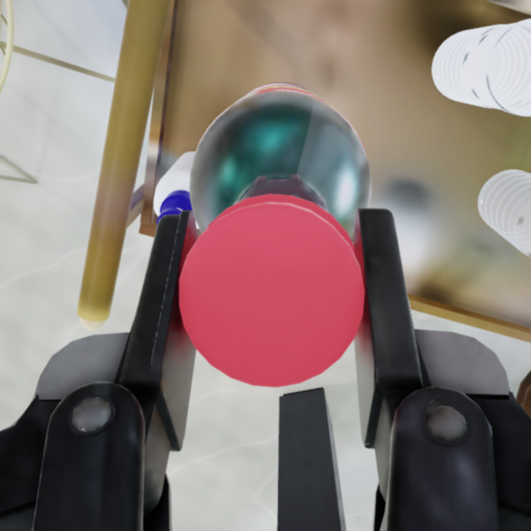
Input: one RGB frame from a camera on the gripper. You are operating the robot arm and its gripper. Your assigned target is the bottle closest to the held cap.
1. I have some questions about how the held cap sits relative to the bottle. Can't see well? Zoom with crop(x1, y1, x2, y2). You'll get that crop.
crop(130, 110, 440, 420)
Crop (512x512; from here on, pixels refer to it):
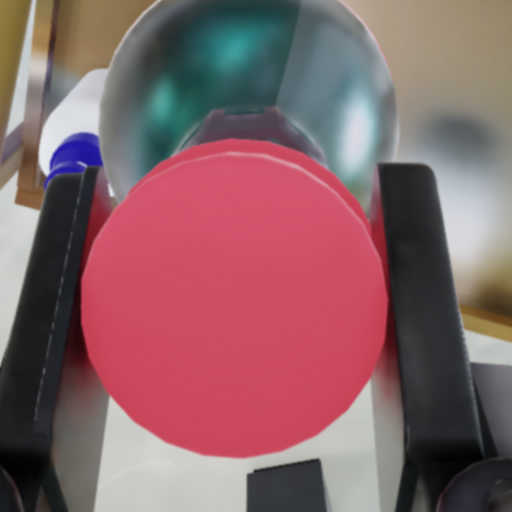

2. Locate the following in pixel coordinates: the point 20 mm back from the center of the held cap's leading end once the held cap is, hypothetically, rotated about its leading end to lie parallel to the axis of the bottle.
[235, 354]

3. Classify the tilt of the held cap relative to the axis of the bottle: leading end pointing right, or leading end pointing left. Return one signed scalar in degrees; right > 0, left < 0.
1.5

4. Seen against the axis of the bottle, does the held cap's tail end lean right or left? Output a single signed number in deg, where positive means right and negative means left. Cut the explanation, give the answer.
-1.5

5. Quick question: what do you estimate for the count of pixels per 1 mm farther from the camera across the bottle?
6.6

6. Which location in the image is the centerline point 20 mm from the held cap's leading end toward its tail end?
[232, 310]

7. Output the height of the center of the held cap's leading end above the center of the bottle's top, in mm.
27.0 mm

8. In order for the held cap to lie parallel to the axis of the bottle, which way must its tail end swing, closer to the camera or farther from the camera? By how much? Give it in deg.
farther, 12.8°

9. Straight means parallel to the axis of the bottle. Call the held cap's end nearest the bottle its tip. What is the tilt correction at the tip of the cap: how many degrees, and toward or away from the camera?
12.8° toward the camera

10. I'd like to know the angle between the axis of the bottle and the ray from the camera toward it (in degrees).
17.1°

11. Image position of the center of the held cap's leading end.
[239, 279]

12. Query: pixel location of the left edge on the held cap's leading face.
[100, 273]

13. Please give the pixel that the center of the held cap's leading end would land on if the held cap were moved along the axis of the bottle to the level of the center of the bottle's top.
[243, 212]

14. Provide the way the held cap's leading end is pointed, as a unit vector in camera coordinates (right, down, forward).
[0.05, -0.12, 0.99]

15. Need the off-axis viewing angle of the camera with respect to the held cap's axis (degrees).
8.6°
